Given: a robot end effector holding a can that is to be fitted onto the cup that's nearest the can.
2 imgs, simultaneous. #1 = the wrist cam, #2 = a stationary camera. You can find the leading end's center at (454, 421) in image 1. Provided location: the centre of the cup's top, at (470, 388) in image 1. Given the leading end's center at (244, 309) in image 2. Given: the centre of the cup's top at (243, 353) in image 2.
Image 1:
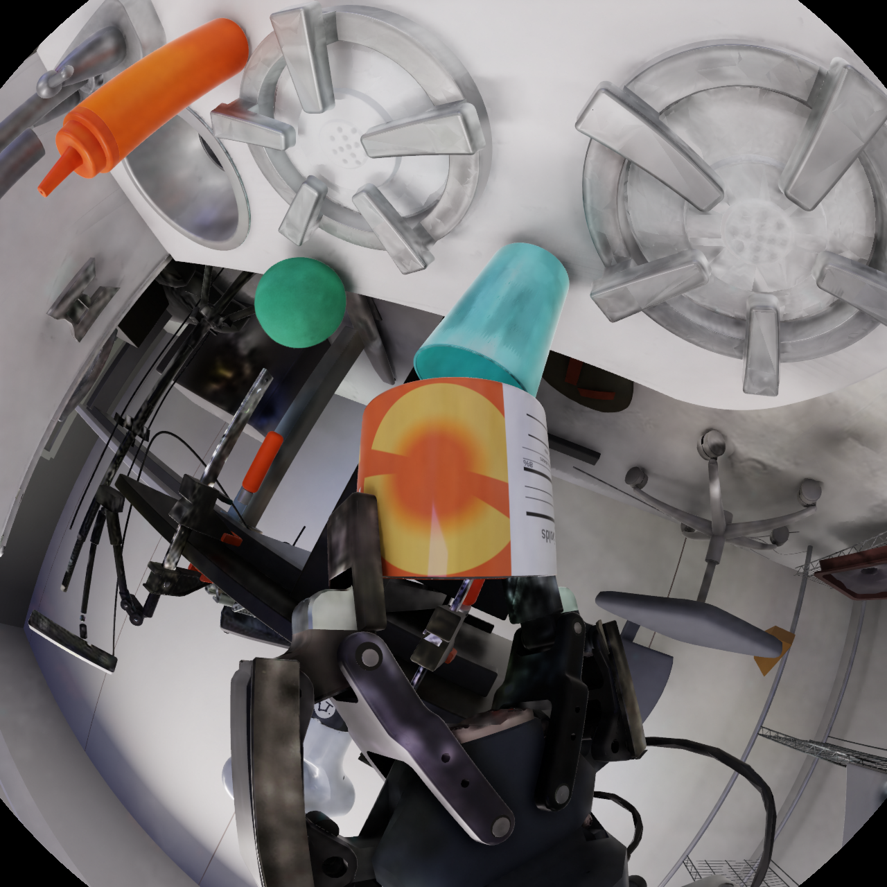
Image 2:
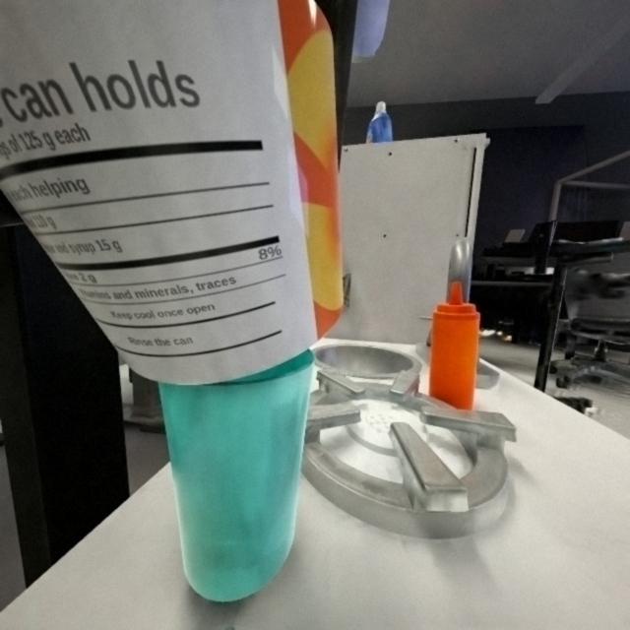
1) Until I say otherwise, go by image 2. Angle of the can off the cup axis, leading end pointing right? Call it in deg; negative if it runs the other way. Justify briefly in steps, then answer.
Leading end at (244, 309)
50 mm back along its center line: (183, 108)
If it were straight, that would be at (244, 147)
The difference has a component of 54.0 px left
At about 4.27 px/mm, that's 54.0 / 4.27 = 12.6 mm
Its tail end leans asin(12.6 / 50) = 15° that way, so its leading end points right
Final answer: 15
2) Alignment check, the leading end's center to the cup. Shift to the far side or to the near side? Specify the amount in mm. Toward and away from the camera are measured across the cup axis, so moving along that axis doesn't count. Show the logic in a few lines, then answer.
Image 2: leading end at (244, 309), cup at (243, 353)
Image 1: leading end at (454, 421), cup at (470, 388)
Let g be the gap along the axis, d the offset away from image 2's camera, and s the offset to the right in image 2
s ≈ 0.3 mm
In image 2 it looks 14.3 mm out along the axis: 0.96 g + 0.27 d = 14.3
In image 1 it looks 0.2 mm across the axis (right is positive): -0.7 d - 0.72 s = 0.2
Solving: g = 15.1 mm, d = -0.6 mm
Final answer: Far side, 0.6 mm
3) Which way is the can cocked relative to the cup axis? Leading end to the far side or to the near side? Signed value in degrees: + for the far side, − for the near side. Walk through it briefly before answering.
If it were straight, the can would be seen about 85° from end-on
It's seen about 64° from end-on
Its tail end leans 85 - 64 = 21° to the near side, so its leading end points to the far side
Final answer: 21
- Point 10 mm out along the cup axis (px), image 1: (459, 410)
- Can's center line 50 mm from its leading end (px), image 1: (454, 563)
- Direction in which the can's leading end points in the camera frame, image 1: [0.00, -0.94, 0.35]
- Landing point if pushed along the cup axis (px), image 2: (244, 354)
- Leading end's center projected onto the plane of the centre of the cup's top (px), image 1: (471, 387)
